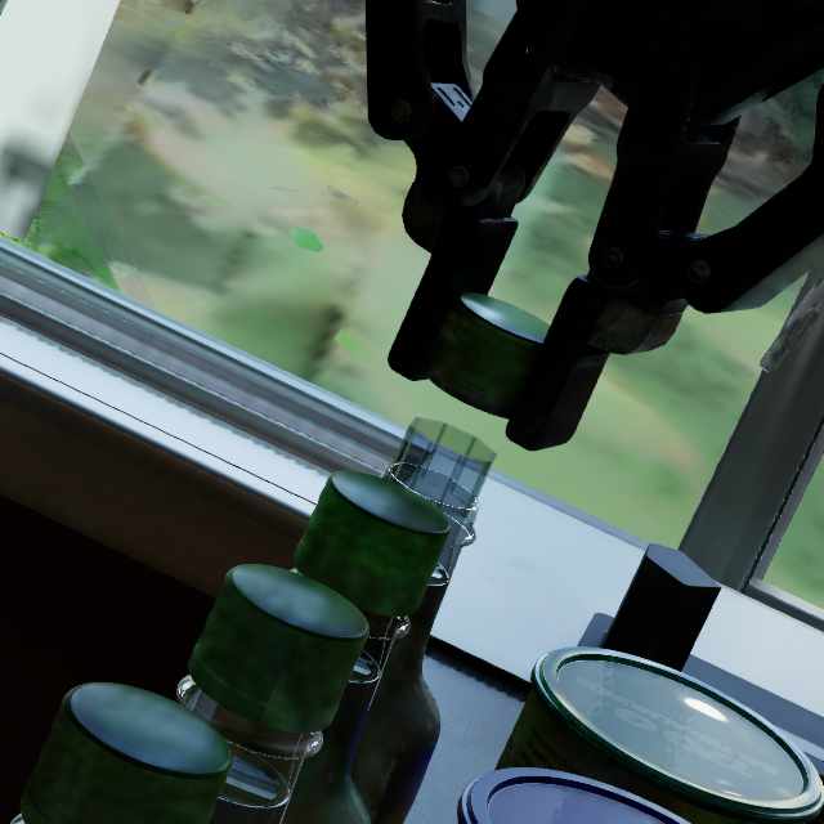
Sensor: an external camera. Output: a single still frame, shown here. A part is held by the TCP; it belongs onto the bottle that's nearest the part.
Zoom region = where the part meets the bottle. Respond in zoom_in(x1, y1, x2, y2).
zoom_in(380, 260, 580, 460)
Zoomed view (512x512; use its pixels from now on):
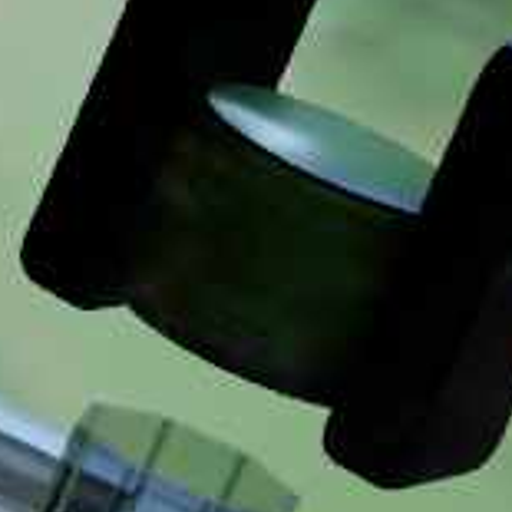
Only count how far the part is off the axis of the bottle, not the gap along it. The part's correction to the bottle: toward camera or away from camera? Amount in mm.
Toward camera, 1.8 mm.
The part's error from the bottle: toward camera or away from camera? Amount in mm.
Away from camera, 1.8 mm.
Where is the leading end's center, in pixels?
(253, 340)
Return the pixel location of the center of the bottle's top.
(189, 459)
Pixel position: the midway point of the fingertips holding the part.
(246, 368)
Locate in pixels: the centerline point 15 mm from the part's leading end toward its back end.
(326, 179)
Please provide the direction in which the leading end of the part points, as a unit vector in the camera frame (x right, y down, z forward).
[-0.39, 0.88, 0.27]
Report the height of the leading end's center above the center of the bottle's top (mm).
11.1 mm
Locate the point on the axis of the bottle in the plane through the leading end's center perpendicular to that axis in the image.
(241, 341)
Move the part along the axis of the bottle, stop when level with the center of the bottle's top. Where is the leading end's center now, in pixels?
(201, 458)
